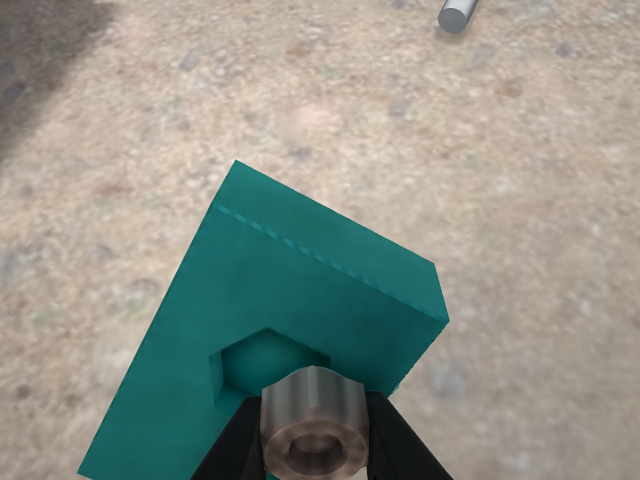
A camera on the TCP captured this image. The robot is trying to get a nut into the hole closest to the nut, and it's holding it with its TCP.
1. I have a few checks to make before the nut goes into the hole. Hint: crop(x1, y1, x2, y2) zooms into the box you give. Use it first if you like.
crop(110, 140, 450, 480)
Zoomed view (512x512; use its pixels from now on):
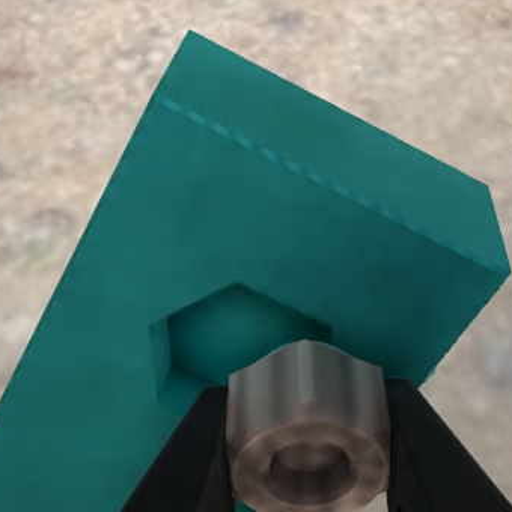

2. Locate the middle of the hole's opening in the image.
[241, 367]

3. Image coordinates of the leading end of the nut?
[305, 376]

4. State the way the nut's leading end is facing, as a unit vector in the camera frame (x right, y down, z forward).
[-0.04, -0.52, 0.86]

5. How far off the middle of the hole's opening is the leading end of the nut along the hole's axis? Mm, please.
1 mm

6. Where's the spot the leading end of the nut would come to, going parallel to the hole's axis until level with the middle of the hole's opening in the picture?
[306, 372]

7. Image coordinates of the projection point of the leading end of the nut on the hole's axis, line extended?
[240, 371]

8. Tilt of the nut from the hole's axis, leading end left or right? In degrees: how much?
Left, 6°

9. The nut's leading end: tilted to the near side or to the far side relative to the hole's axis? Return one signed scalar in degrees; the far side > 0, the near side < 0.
-4

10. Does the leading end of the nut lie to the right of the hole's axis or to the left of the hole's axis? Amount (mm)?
Right, 9 mm

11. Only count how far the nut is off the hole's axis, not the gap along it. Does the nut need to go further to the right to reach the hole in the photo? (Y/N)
N
